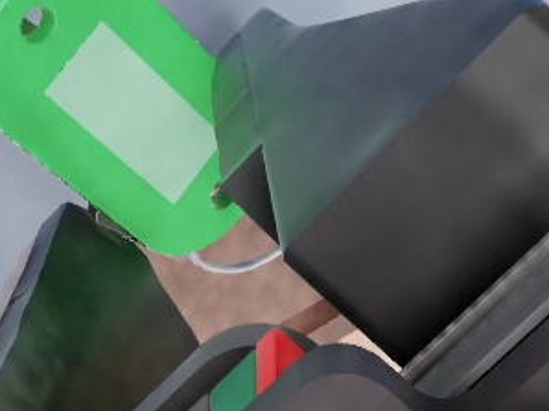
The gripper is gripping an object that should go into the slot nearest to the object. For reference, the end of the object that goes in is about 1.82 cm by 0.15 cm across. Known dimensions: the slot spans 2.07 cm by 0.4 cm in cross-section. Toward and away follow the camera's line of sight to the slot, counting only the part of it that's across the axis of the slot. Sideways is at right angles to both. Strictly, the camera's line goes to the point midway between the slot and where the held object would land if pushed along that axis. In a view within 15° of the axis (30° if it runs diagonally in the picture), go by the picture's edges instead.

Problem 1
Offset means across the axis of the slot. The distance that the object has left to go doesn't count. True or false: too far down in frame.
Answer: False

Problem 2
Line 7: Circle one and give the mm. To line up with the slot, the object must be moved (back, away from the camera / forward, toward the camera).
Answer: Back, away from the camera, 2.5 mm

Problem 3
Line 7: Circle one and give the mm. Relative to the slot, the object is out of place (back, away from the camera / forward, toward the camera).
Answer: Forward, toward the camera, 2.5 mm

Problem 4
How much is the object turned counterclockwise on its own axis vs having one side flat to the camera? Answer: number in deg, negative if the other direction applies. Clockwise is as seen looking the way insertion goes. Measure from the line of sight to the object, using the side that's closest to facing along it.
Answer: -14

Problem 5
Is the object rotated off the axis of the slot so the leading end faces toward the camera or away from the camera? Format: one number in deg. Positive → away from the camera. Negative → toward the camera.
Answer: -1

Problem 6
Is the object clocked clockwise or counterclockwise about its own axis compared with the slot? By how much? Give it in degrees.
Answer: counterclockwise, 10°

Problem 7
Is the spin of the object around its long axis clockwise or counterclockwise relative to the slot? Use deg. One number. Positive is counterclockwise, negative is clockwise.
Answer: 10
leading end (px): [285, 249]
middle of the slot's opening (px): [277, 338]
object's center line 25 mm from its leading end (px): [182, 162]
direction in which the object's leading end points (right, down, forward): [0.54, 0.54, 0.65]
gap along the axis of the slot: 14.3 mm
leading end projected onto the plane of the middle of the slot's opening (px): [334, 293]
